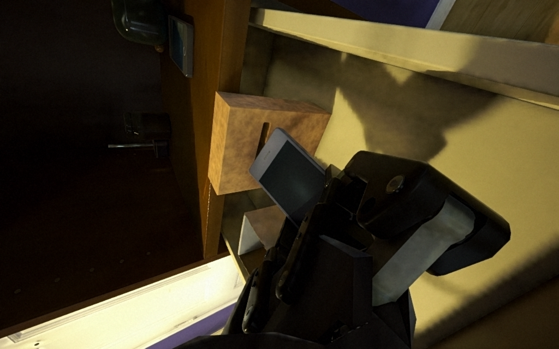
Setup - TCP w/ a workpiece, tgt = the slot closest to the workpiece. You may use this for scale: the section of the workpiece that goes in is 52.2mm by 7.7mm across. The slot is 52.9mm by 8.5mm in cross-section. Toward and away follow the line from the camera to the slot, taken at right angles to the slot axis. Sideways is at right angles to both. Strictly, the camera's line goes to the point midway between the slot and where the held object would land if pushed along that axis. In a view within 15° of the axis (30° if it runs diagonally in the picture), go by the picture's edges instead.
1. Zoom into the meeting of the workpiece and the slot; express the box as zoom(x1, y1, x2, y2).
zoom(180, 80, 360, 260)
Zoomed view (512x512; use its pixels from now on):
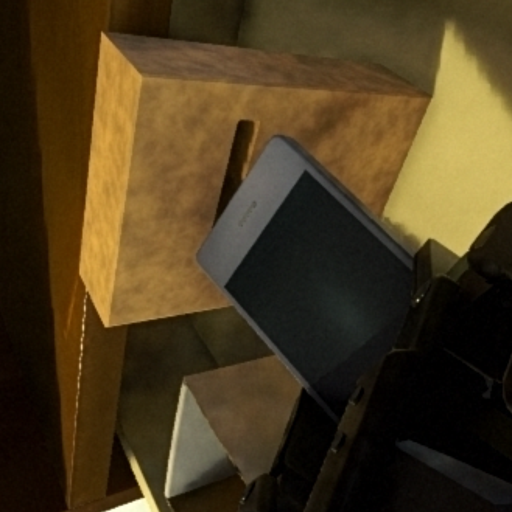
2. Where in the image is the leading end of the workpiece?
(237, 197)
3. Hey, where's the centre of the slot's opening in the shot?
(231, 190)
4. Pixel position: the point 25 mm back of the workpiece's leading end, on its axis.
(288, 249)
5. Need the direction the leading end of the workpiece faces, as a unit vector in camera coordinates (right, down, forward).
[-0.64, -0.68, 0.35]
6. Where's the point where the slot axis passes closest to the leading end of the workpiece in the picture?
(250, 212)
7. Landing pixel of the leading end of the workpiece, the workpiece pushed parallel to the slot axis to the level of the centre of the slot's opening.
(218, 175)
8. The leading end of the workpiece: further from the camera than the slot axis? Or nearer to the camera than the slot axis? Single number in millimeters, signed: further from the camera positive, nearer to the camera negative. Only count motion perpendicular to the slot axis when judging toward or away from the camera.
-9.0
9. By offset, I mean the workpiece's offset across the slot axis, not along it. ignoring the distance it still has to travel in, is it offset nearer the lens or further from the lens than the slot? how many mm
nearer the lens, 9.0 mm
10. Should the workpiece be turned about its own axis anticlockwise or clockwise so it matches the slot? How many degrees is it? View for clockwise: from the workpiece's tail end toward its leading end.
17° anticlockwise
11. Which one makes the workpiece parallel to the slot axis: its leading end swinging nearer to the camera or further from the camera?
Further
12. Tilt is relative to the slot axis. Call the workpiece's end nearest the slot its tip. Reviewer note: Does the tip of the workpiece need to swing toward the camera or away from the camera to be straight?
The tip needs to swing 18° away from the camera.
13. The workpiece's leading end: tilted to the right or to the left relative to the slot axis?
Left
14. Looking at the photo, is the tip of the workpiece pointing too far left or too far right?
It's pointing too far left.
